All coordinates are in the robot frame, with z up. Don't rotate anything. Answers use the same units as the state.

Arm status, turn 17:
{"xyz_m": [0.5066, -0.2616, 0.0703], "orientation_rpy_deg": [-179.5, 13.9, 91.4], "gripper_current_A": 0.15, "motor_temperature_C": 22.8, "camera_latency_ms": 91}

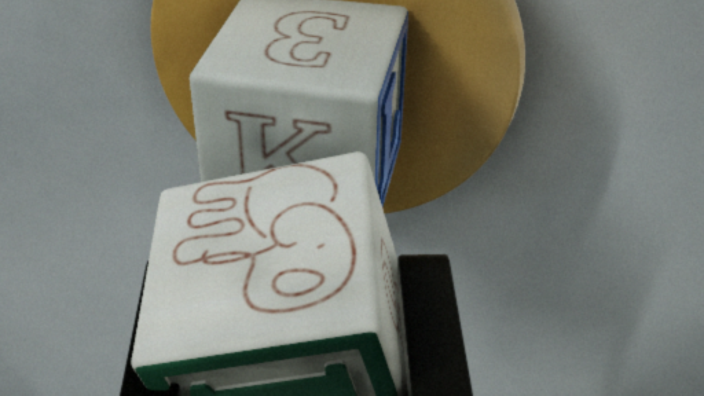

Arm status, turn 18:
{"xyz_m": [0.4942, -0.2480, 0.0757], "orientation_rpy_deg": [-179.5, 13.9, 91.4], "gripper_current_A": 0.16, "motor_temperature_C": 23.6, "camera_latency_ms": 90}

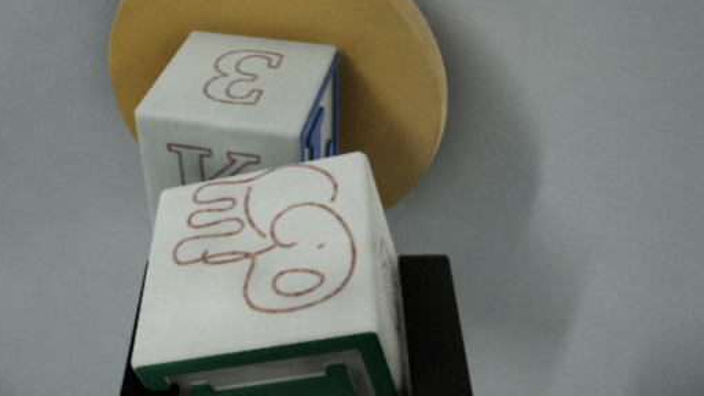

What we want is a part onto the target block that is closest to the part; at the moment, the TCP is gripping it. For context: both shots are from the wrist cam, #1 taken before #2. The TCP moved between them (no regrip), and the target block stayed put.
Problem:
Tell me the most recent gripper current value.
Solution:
0.16 A

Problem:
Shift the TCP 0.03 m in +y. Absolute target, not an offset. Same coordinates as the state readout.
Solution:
[0.4942, -0.2180, 0.0757]
